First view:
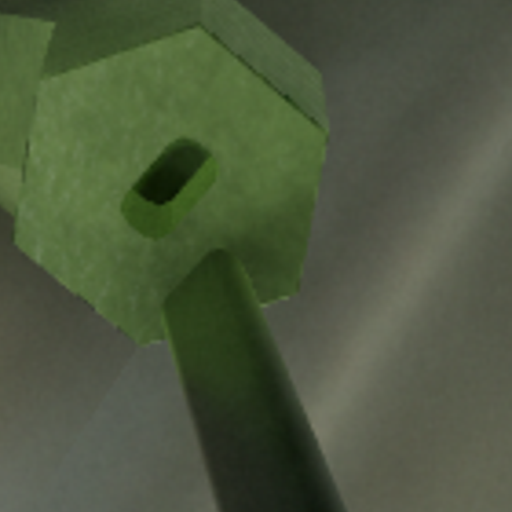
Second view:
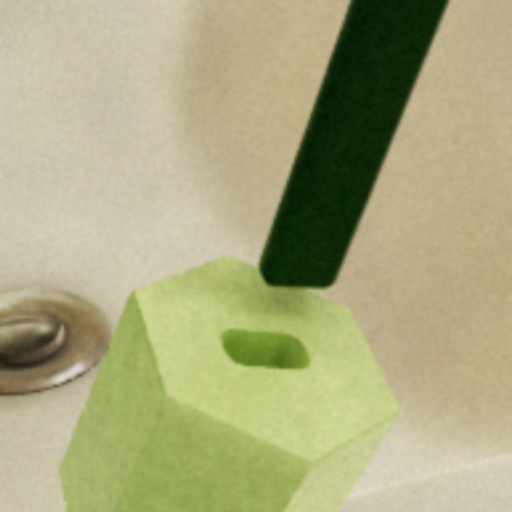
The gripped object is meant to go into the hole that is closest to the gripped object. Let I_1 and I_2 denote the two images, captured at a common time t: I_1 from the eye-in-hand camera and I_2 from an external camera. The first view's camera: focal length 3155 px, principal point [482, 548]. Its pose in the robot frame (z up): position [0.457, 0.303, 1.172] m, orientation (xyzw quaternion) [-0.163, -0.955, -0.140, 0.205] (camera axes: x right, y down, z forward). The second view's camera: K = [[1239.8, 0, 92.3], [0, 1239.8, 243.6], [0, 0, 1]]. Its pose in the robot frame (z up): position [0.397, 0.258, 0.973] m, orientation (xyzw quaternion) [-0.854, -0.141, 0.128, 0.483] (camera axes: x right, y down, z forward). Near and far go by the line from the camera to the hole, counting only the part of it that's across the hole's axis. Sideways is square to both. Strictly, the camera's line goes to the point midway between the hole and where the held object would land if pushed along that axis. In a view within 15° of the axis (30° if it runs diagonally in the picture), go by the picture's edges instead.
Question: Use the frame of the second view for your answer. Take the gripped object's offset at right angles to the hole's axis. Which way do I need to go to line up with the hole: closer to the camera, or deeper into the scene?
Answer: Closer to the camera.
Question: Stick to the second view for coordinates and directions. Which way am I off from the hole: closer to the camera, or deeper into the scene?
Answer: Deeper into the scene.
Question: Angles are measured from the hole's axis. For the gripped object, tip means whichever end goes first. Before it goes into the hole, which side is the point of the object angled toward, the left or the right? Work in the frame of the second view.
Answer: It's angled toward the right.
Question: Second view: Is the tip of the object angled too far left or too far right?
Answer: Too far right
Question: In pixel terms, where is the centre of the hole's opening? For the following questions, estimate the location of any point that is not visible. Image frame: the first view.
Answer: [169, 188]
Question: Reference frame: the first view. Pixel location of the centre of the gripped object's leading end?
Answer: [201, 288]
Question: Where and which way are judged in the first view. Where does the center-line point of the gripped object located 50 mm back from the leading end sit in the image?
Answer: [253, 433]
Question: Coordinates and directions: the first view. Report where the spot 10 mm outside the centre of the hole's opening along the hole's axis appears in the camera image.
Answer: [167, 213]
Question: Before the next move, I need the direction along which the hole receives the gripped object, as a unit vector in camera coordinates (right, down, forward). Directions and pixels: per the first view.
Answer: [-0.07, -0.33, 0.94]
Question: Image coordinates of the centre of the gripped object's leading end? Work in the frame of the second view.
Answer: [293, 281]
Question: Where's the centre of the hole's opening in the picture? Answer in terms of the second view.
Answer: [265, 349]
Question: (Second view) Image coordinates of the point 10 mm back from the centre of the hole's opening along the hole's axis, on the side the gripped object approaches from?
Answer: [301, 280]
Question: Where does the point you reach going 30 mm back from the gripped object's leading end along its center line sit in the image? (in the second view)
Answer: [383, 42]
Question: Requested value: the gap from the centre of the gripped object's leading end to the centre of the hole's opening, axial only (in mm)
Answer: 3 mm
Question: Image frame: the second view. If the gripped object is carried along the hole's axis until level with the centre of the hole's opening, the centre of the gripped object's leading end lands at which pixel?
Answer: [283, 302]
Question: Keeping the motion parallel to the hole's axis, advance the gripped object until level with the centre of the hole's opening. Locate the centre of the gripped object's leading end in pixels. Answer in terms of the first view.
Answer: [202, 280]
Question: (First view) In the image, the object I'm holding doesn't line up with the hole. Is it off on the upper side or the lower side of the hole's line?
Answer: lower
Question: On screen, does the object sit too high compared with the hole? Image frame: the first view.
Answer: No
